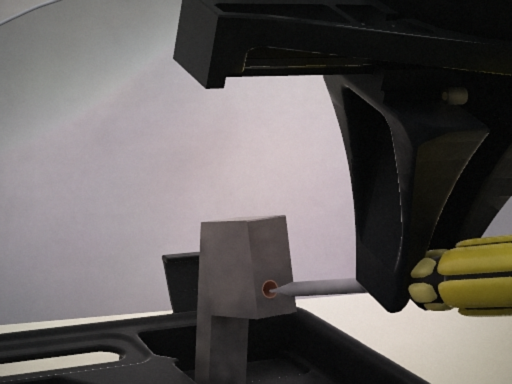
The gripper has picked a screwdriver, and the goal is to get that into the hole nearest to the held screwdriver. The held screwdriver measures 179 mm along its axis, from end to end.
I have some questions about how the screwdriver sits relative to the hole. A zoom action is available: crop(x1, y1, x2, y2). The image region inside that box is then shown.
crop(230, 240, 330, 340)
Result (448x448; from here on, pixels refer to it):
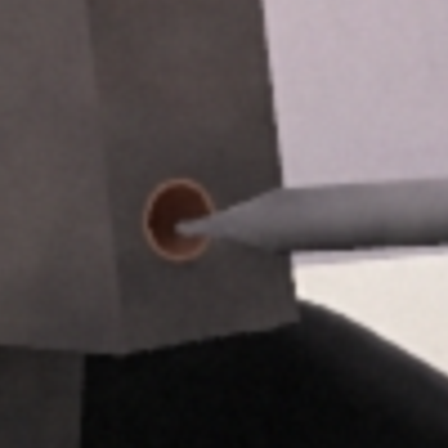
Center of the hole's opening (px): (179, 219)
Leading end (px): (204, 225)
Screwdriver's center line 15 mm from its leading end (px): (301, 219)
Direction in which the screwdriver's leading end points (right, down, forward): [-0.48, 0.09, 0.87]
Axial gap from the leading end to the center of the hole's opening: 0.0072 m
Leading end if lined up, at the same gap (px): (226, 222)
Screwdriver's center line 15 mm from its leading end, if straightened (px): (305, 231)
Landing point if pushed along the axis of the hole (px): (158, 223)
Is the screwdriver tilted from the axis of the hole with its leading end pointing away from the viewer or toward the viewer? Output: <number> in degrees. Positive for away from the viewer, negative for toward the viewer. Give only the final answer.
+1
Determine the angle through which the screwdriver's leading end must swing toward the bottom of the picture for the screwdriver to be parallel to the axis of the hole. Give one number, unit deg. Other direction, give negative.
-3
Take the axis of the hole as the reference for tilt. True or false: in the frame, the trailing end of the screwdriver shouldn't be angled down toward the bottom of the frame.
False
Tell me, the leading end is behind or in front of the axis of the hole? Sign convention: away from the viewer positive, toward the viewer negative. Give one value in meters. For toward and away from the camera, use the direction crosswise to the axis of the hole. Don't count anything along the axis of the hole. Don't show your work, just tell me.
-0.0019
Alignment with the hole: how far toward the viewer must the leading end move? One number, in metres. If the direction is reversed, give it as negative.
-0.0019
